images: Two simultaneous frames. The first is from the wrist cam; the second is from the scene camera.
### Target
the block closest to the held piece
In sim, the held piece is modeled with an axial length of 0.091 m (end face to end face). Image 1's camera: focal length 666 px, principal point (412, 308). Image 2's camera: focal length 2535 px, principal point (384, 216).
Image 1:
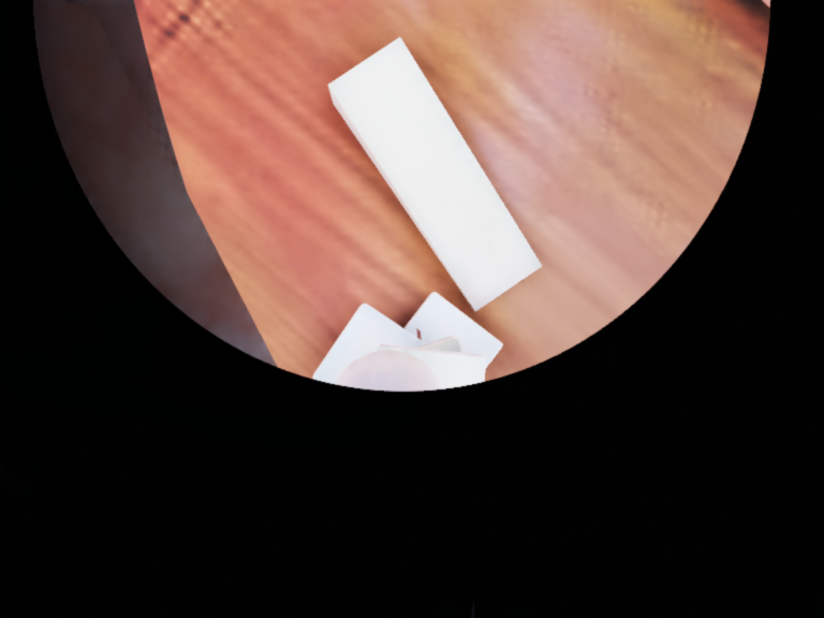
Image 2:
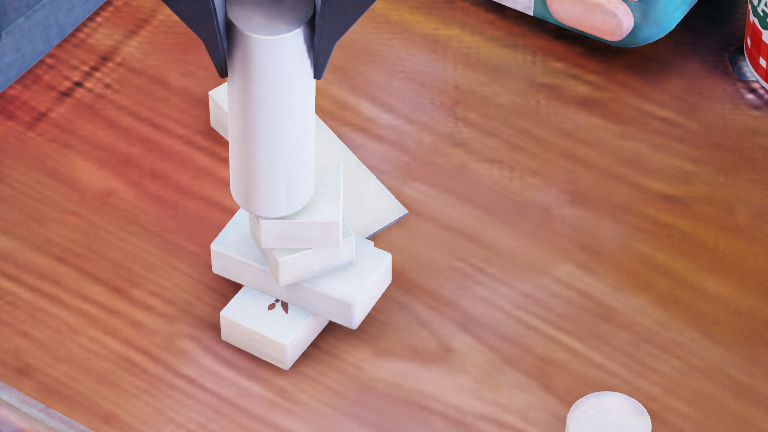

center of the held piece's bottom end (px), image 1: (387, 407)
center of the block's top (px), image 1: (426, 407)
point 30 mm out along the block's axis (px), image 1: (433, 424)
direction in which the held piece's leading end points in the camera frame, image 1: [-0.03, -0.04, 1.00]
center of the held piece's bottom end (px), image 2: (272, 187)
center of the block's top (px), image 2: (301, 191)
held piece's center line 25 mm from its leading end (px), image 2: (270, 139)
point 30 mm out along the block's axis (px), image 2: (299, 130)
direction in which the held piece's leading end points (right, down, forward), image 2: [-0.01, 0.66, 0.75]
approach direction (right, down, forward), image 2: [0.00, 0.70, 0.72]
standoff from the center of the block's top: 3 mm
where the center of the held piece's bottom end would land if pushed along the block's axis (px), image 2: (272, 192)
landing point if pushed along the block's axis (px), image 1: (388, 406)
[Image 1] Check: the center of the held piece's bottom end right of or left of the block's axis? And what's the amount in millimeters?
10 mm left
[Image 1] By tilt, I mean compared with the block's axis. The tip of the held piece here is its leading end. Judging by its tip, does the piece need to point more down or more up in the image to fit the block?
down
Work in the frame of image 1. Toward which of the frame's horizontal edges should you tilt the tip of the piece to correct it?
Toward the bottom edge
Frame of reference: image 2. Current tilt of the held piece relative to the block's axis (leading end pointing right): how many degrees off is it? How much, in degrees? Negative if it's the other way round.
-0.4
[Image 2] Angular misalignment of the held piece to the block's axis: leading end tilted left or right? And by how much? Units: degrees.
0.4° left
